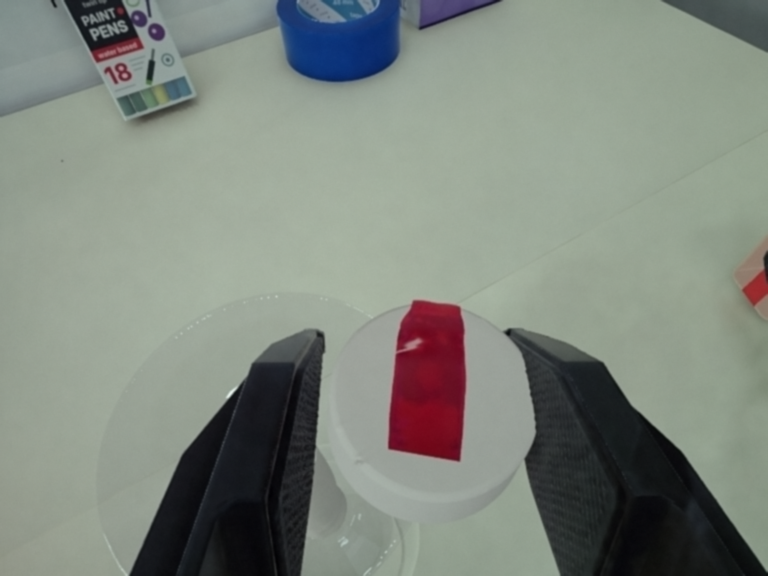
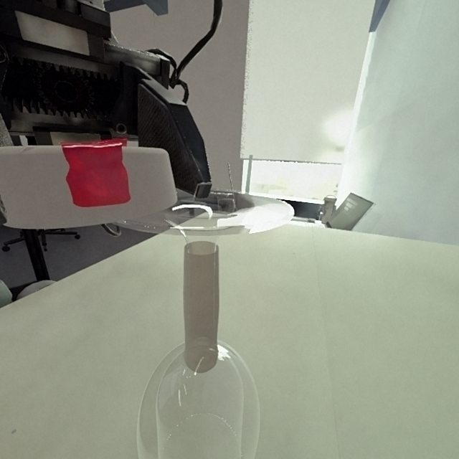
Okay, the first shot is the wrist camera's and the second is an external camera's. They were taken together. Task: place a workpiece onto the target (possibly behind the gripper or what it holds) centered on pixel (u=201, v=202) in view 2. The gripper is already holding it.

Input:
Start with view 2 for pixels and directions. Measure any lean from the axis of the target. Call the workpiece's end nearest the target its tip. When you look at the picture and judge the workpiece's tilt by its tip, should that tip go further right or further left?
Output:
The tip should go further left.

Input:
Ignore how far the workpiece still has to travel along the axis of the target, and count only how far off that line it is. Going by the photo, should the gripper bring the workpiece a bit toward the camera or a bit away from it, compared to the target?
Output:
A bit away from the camera, 12.6 mm.

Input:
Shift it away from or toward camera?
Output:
Away

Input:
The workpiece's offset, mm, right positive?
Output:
-30.4 mm
